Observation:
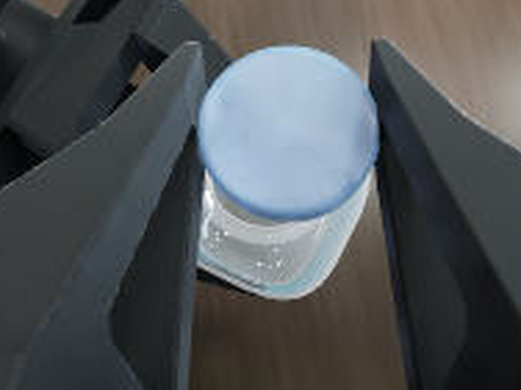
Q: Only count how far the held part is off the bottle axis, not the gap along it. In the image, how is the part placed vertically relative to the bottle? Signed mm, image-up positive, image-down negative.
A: +2.6 mm

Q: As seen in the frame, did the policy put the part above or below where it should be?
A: Above

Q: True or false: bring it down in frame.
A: True

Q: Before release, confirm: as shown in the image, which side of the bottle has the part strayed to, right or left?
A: Right

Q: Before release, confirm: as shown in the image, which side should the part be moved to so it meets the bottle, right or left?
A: Left

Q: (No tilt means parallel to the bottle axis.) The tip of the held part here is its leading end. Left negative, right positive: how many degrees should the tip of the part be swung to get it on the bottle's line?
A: -4°

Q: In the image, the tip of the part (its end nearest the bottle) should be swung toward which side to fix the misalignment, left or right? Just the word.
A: left
